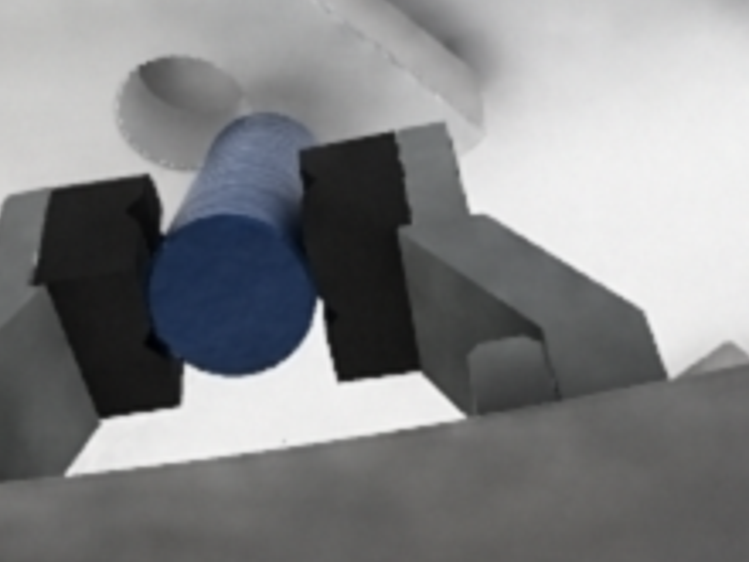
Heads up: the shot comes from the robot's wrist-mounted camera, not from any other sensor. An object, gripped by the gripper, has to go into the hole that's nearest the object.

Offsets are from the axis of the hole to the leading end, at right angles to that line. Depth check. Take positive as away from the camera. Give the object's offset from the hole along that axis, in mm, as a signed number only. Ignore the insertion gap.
+1.1

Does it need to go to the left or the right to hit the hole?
left

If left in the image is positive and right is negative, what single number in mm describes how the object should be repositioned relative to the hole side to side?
+11.8 mm

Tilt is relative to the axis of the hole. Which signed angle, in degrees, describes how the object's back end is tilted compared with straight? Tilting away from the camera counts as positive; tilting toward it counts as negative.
-23°

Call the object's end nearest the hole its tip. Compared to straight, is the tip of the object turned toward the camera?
No

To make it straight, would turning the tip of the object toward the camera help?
Yes

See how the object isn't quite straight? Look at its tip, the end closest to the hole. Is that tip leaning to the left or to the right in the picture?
Right

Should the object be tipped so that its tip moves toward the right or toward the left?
Its tip should move toward the left.

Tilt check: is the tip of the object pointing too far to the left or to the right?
right
